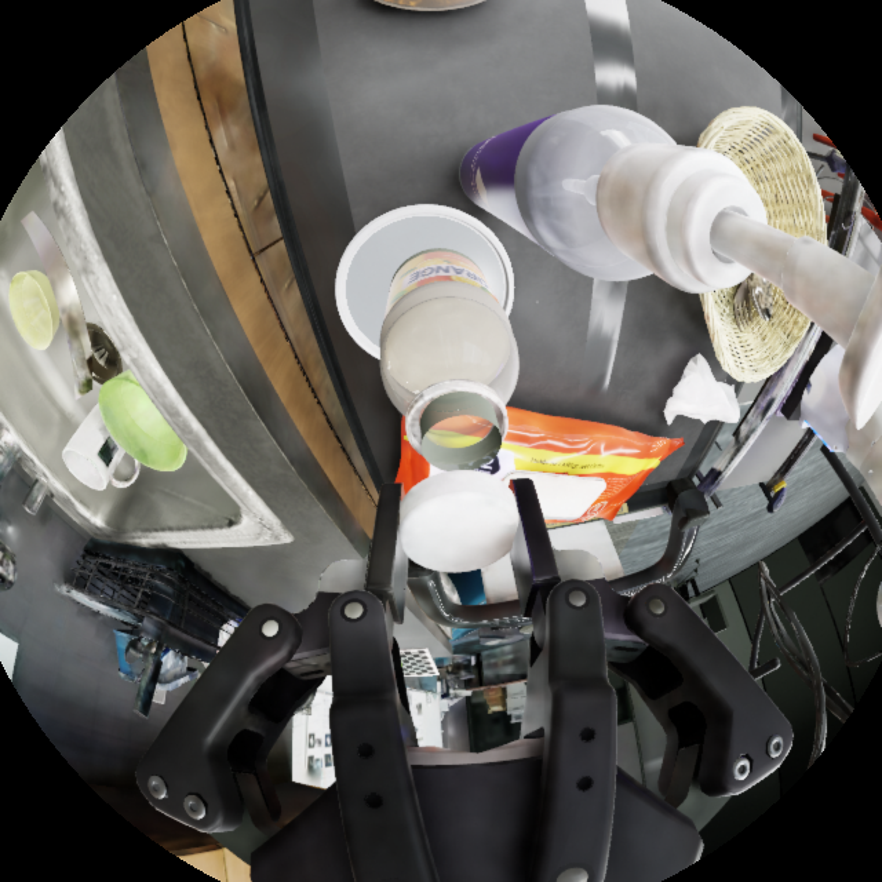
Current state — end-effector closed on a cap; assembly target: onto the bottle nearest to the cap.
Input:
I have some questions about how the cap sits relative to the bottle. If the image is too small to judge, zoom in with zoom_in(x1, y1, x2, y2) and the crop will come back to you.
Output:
zoom_in(280, 360, 520, 600)
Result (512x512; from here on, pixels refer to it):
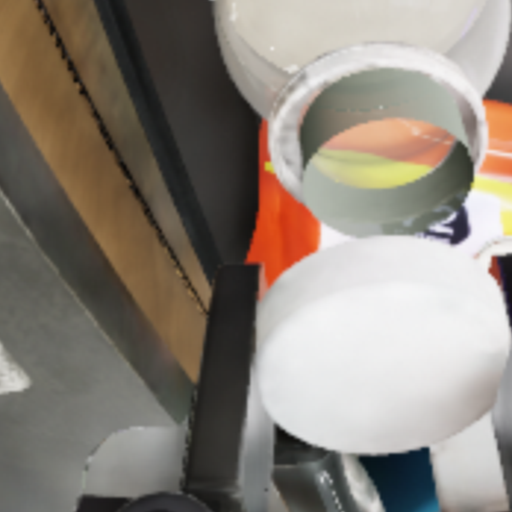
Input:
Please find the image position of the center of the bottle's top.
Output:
(378, 152)
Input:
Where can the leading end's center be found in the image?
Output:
(381, 332)
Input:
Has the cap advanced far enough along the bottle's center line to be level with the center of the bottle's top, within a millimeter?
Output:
No
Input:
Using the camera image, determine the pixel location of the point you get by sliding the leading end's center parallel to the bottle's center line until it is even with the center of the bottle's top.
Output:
(364, 181)
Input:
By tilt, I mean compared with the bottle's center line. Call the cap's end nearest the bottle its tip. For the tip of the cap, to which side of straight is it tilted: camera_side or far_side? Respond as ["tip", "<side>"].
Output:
["tip", "far_side"]
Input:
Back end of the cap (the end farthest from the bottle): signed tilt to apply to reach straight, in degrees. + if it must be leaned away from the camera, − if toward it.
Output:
10°
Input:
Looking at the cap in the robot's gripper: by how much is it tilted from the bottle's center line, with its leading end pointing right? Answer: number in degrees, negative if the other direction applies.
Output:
-1
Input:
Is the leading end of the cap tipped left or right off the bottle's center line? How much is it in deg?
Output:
1° left
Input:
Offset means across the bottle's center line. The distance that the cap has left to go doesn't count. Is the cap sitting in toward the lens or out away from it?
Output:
out
